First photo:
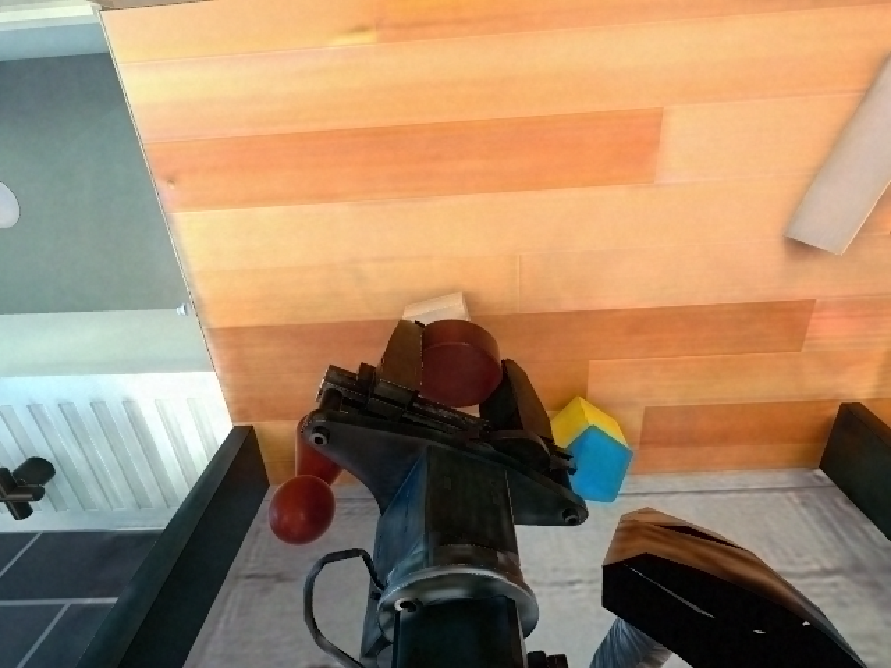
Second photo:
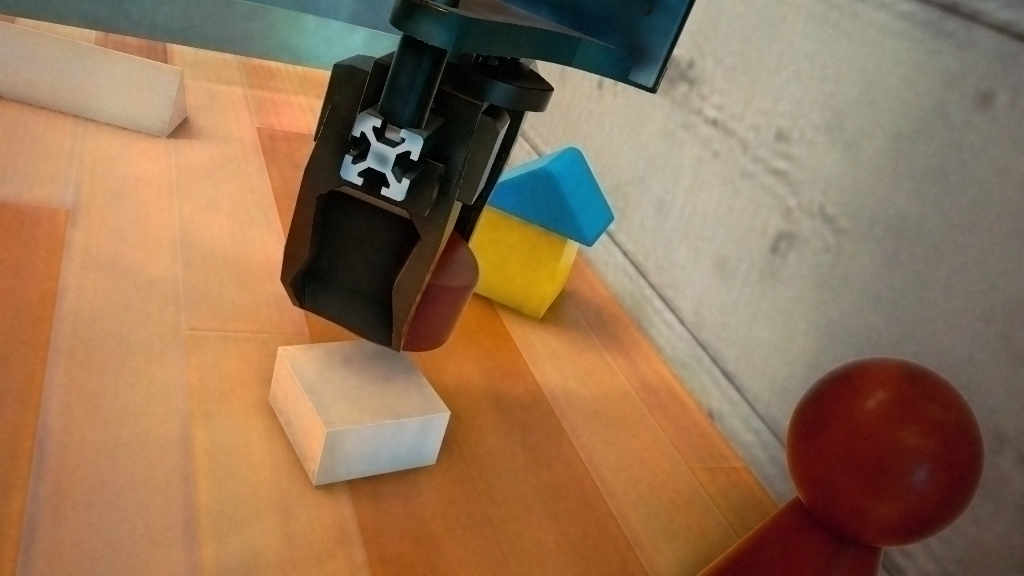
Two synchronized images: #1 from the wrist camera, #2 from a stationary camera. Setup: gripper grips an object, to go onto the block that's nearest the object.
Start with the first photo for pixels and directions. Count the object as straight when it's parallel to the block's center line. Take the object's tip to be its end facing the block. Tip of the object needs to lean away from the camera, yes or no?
Yes
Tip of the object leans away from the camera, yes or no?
No
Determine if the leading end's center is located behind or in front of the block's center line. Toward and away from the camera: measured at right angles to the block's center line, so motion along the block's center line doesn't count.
in front
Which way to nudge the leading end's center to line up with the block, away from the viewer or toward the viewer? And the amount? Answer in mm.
2 mm away
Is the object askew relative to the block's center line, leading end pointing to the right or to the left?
right
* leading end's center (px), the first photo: (454, 352)
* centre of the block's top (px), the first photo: (440, 337)
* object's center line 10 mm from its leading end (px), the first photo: (452, 368)
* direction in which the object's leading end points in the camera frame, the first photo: [0.07, -0.67, 0.74]
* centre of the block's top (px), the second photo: (364, 379)
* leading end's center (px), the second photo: (368, 291)
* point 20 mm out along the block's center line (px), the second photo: (383, 302)
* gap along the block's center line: 18 mm
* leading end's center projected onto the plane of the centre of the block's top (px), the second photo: (351, 360)
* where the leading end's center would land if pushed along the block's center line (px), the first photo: (454, 334)
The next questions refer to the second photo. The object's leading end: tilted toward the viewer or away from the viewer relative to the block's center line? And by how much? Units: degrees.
2° toward
